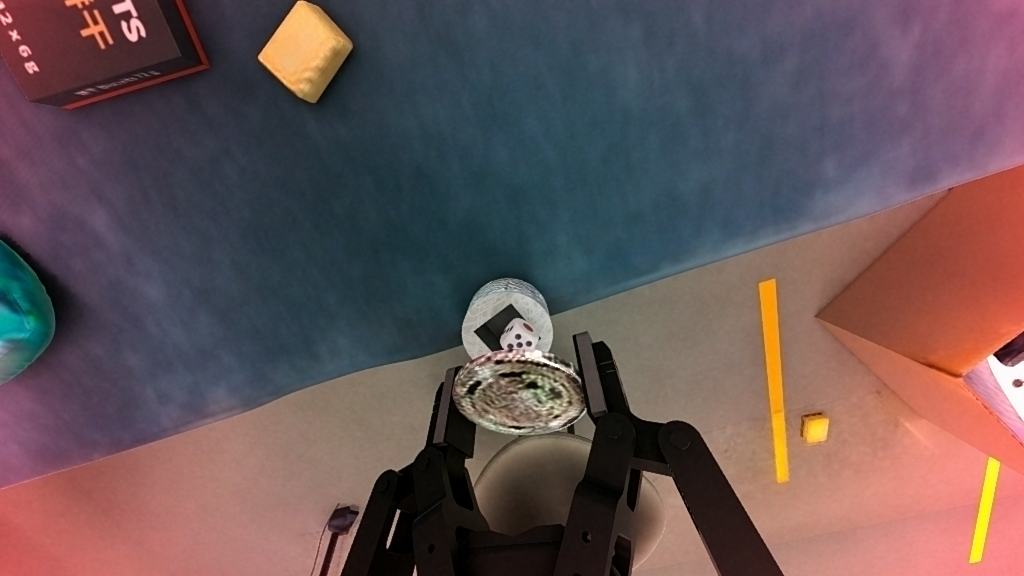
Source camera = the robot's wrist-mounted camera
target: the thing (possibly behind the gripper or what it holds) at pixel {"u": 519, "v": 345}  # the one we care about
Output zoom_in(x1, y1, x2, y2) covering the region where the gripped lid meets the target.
zoom_in(420, 310, 610, 500)
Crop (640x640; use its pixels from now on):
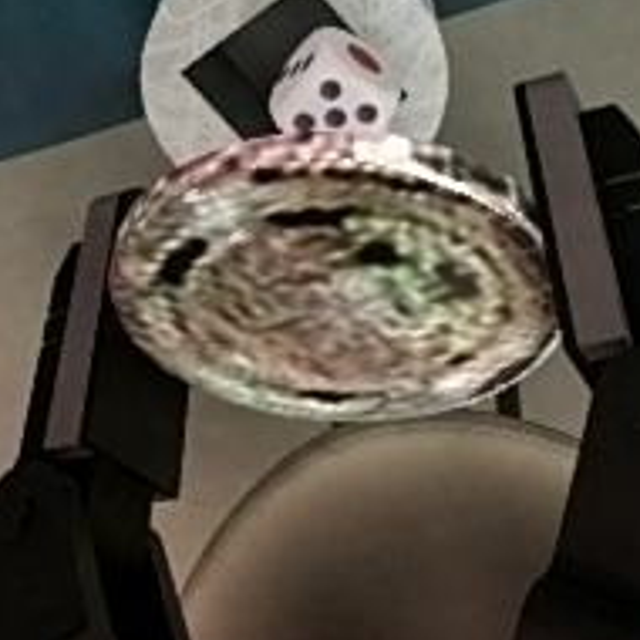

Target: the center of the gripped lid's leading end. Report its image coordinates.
(340,282)

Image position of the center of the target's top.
(335,118)

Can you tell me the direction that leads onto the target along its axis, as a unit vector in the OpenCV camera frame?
[0.01, -0.32, 0.95]

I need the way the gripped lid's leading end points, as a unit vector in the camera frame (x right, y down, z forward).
[0.04, -0.61, 0.79]

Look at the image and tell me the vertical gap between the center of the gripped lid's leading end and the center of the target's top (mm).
44 mm

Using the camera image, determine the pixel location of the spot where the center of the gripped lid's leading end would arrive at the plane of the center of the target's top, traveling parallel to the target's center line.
(336,119)

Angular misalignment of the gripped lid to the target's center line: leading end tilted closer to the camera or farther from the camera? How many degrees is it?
closer, 19°

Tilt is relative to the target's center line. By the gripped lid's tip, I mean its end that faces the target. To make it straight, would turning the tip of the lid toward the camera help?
No

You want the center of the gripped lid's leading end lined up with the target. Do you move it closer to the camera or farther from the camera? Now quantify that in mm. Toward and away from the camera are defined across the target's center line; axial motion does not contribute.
0 mm

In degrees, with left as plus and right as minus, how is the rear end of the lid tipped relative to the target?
+2°

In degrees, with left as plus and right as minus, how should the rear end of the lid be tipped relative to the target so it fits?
-2°

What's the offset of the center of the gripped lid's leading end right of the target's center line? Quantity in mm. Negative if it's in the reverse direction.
0

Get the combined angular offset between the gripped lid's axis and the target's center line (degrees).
20°
